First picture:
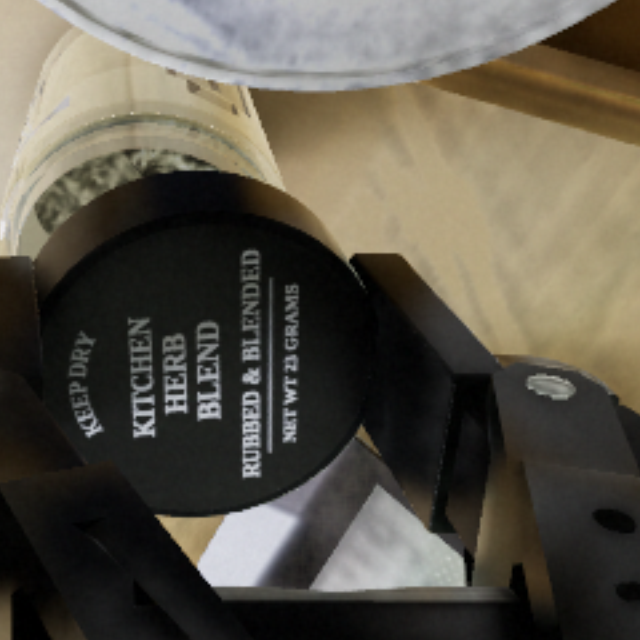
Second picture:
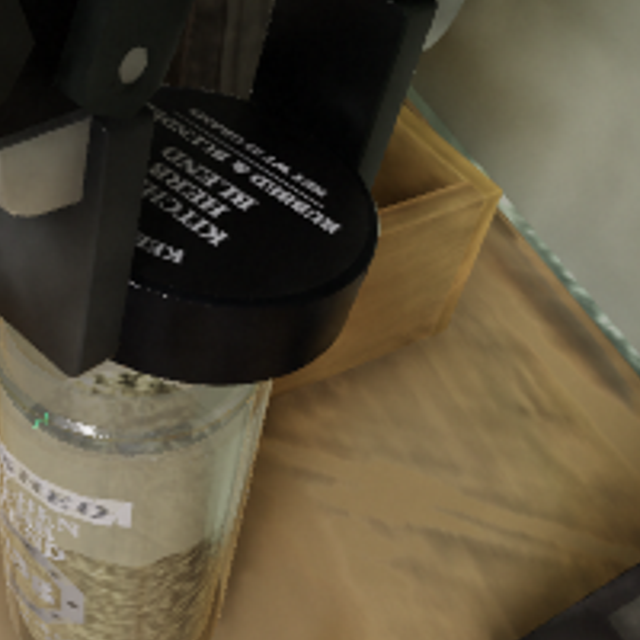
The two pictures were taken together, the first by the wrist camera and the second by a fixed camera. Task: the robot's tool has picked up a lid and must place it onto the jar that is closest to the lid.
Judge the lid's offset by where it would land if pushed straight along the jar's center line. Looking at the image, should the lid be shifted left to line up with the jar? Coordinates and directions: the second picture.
Yes
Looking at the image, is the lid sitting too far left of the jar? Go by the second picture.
No
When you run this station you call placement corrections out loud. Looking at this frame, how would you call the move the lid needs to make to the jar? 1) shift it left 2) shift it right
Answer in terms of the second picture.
1
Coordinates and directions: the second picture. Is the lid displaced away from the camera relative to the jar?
Yes
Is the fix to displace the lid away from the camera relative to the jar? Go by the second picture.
No
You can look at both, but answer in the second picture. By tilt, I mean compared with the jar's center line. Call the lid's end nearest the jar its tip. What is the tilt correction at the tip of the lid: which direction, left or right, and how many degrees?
Right, 7°
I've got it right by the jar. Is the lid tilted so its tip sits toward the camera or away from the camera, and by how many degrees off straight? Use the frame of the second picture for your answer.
Tip toward the camera, 3°
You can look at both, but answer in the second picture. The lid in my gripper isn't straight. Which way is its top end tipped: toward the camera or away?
Away from the camera.
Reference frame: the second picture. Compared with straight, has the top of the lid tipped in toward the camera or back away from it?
It has tipped 3 degrees back away from the camera.
